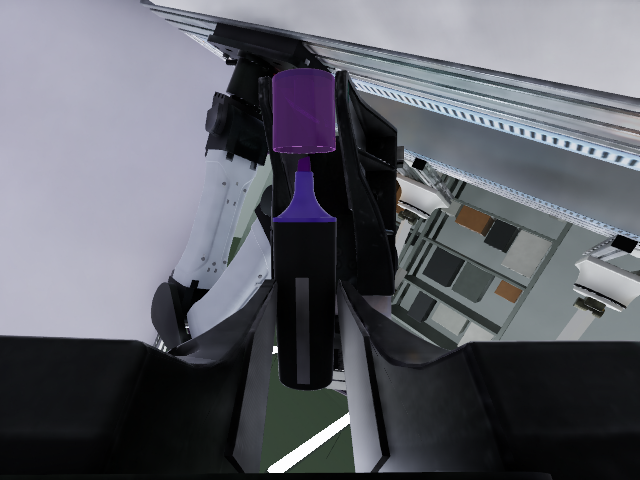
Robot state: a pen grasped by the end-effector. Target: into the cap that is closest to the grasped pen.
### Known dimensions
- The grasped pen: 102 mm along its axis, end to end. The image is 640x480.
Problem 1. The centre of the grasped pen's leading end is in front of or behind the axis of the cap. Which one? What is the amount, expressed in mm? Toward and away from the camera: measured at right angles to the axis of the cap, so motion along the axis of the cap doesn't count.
Can't tell exactly from this view: probably between 10.0 mm in front and 0.0 mm. I'd look again from closer, or from another side.
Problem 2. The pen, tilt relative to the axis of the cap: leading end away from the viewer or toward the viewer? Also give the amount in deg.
toward, 1°
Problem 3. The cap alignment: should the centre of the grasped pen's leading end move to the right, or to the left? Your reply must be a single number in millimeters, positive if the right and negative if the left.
0.1
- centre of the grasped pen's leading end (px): [304, 156]
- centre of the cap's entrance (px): [304, 149]
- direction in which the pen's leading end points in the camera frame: [0.00, -1.00, -0.09]
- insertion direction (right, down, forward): [-0.01, -1.00, -0.08]
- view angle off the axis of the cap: 79°
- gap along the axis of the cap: 3.0 mm
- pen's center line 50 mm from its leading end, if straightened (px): [305, 272]
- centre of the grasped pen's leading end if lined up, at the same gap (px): [304, 157]
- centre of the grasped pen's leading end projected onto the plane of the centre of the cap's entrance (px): [304, 149]
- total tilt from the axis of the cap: 1°
